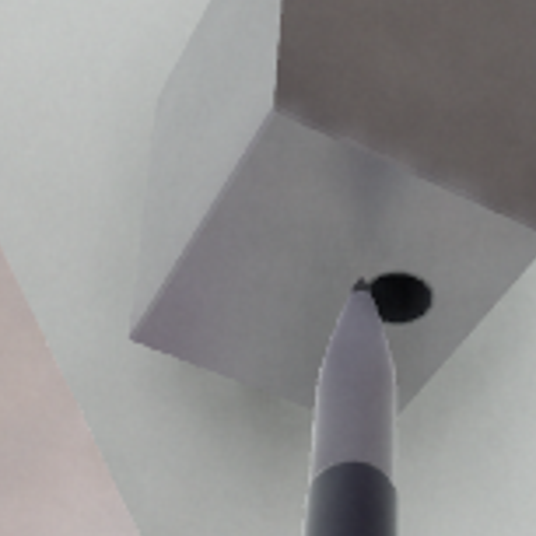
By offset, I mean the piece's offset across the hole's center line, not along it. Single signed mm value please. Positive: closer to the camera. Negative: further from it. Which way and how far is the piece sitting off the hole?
5.6
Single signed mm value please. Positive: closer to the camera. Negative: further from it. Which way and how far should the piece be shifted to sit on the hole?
-5.6
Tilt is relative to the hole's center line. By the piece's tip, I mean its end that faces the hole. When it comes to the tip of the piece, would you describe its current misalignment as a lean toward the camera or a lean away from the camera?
Away
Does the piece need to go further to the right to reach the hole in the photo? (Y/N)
Y
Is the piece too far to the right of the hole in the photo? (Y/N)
N
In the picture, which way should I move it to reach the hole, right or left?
right
